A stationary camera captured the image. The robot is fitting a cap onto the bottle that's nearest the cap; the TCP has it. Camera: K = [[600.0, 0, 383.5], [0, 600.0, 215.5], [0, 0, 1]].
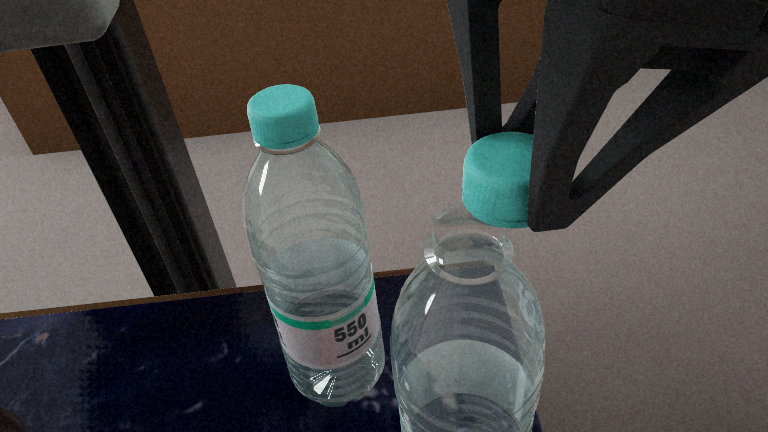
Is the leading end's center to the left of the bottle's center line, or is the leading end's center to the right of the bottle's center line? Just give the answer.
right

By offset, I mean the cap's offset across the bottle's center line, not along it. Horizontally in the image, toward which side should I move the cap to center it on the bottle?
The left.

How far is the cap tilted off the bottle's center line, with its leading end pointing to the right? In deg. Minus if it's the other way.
-0.7

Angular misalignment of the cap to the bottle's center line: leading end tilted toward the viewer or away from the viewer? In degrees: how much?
away, 0.4°

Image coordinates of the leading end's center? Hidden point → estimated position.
[509, 196]

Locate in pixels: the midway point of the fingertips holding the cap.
[517, 197]

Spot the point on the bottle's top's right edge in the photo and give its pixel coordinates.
[514, 251]

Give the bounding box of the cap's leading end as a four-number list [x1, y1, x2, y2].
[462, 167, 558, 229]

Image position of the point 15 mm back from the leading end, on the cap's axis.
[513, 160]

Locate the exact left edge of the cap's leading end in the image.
[462, 194]

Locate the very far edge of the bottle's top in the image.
[470, 219]

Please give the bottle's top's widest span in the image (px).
89 px

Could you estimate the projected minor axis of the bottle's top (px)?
62 px

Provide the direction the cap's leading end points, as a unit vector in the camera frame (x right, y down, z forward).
[0.07, 0.74, 0.67]

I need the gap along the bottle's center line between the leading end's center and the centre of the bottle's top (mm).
24.2 mm

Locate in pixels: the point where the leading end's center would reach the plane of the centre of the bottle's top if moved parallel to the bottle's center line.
[505, 248]

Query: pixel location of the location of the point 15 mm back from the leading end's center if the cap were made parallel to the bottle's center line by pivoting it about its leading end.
[512, 160]

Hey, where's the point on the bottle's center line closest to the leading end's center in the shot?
[469, 197]

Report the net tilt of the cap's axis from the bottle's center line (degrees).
0.8°
